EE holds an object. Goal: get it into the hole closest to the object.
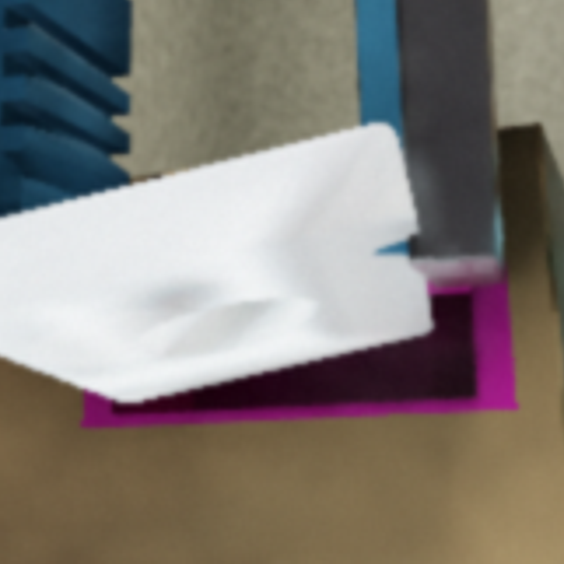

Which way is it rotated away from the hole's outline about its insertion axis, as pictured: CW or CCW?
CCW
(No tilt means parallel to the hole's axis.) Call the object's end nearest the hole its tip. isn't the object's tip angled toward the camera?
no
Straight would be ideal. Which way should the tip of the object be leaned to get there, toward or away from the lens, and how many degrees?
Toward the lens, 6°
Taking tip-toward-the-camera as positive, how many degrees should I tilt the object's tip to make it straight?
6 degrees
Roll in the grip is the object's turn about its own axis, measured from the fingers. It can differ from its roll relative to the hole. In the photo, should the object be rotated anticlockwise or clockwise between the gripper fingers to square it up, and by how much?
It should be rotated 11° clockwise between the fingers.
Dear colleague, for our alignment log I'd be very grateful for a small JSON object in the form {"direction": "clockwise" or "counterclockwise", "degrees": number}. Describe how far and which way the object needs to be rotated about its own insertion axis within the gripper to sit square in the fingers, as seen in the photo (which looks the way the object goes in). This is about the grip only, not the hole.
{"direction": "clockwise", "degrees": 11}
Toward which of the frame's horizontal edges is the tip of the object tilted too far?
Toward the bottom edge
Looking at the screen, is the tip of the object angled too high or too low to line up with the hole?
Too low
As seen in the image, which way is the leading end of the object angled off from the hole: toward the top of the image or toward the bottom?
bottom
